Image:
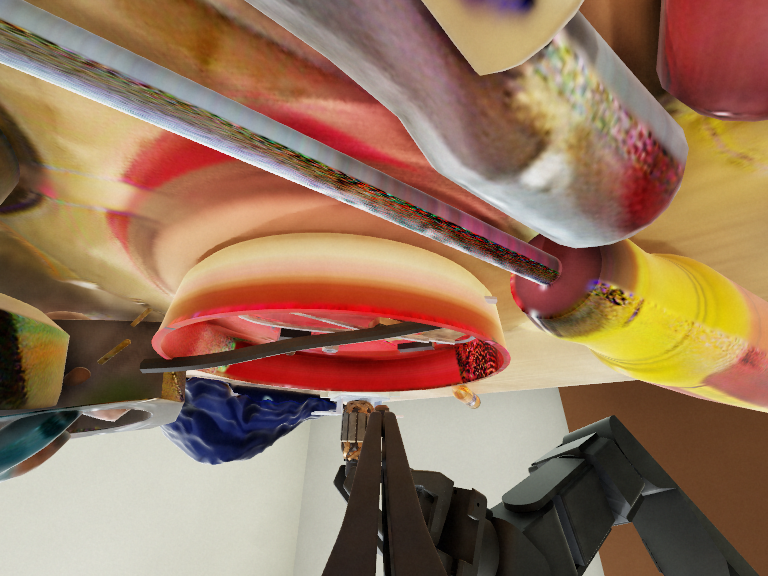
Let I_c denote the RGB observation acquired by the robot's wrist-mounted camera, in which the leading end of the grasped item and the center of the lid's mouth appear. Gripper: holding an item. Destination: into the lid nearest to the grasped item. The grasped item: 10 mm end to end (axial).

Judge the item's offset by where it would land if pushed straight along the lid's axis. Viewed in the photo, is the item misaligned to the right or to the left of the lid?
Right

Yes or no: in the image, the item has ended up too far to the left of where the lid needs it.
No

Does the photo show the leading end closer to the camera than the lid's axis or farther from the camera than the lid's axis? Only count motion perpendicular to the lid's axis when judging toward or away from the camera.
farther

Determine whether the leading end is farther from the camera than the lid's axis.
yes

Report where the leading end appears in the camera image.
(381, 405)

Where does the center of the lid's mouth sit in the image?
(343, 369)

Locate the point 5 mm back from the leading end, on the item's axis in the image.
(381, 420)

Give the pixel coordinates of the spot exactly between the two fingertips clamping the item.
(381, 418)

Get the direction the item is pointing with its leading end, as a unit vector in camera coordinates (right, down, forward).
[0.02, -0.86, 0.52]

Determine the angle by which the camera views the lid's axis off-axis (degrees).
78

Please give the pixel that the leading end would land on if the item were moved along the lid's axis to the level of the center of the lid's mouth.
(382, 373)

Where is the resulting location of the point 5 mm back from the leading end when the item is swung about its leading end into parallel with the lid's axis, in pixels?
(381, 420)

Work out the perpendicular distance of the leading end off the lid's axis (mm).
15.0
